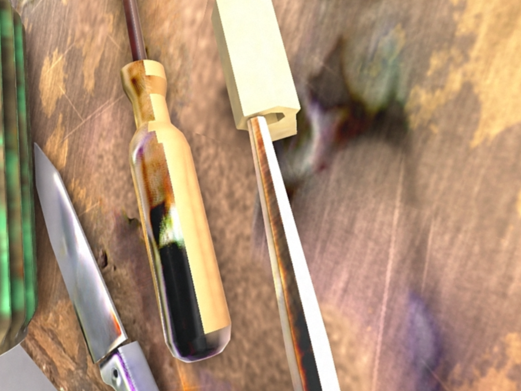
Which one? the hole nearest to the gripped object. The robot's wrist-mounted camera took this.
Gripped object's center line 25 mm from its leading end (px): [273, 195]
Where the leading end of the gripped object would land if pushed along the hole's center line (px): [255, 116]
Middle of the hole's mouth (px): [268, 119]
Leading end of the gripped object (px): [256, 119]
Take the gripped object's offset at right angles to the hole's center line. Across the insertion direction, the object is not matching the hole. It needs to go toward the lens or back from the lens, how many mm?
Back from the lens, 5.7 mm.
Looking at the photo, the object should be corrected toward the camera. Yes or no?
No
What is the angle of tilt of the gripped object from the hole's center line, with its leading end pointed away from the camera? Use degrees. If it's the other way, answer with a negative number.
-1
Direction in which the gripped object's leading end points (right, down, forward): [-0.21, -0.96, 0.19]
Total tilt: 2 deg
